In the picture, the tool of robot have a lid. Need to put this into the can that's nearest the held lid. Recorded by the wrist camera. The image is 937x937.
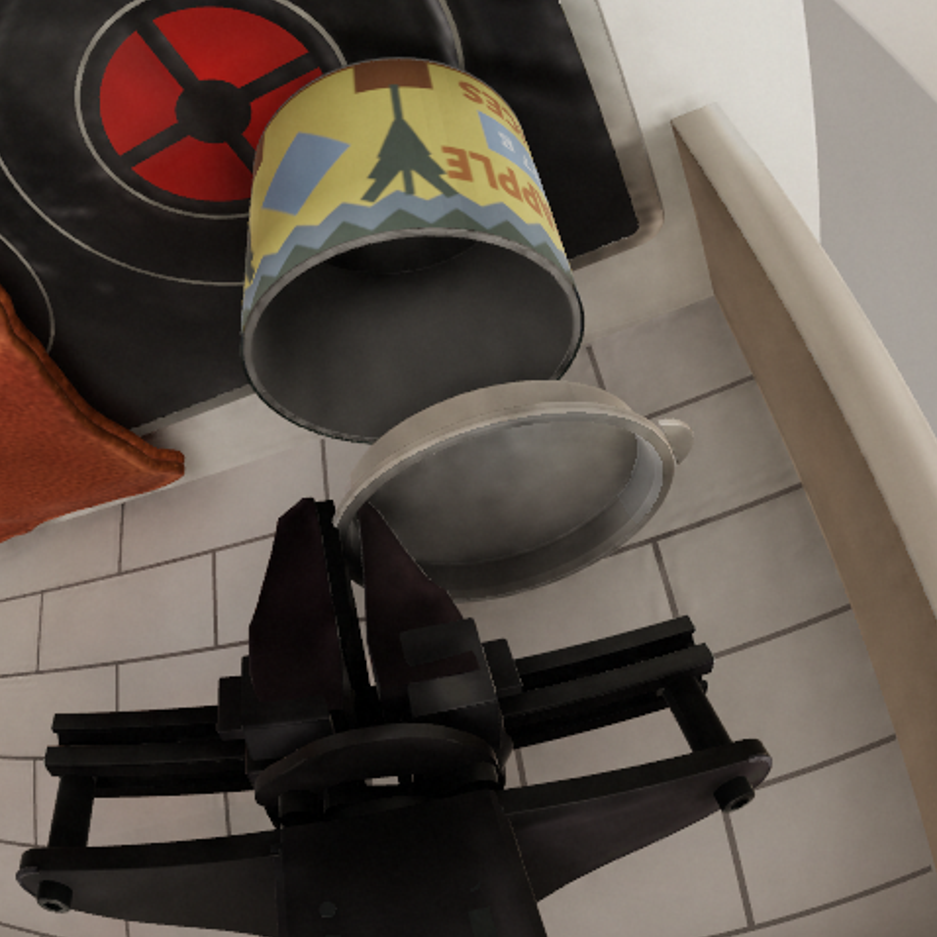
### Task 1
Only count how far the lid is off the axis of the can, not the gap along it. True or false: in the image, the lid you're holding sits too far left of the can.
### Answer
False
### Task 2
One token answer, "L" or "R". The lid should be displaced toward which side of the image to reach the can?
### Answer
L
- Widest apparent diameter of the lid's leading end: 306 px
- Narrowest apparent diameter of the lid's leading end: 163 px
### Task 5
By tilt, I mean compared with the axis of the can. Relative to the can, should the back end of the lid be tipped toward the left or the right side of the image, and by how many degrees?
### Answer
Toward the left side, 5 degrees
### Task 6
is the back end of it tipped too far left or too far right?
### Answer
right
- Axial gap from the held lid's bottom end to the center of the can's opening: 18.1 mm
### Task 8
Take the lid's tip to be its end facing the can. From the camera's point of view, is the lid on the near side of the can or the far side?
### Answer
The far side.
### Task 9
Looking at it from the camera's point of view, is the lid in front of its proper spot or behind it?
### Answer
behind
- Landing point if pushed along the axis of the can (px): (481, 404)
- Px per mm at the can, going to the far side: 3.3
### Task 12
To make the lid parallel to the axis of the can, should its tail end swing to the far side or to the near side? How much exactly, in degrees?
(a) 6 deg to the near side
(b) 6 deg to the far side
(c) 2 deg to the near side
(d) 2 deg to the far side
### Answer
b
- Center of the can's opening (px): (415, 355)
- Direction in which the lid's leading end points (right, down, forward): [-0.19, -0.66, 0.73]
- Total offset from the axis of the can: 22.8 mm
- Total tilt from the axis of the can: 7 deg
